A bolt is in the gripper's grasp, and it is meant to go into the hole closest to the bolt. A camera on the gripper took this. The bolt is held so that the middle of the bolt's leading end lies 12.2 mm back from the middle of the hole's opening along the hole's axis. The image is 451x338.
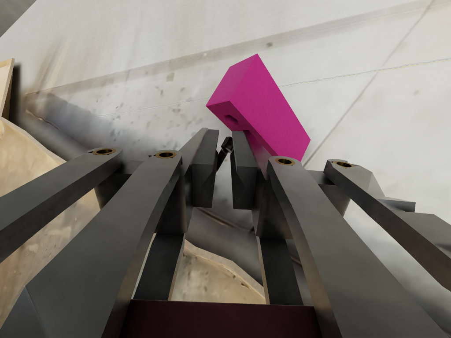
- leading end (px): (231, 139)
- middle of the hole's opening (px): (231, 120)
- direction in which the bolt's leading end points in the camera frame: [0.46, -0.86, 0.23]
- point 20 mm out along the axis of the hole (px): (218, 143)
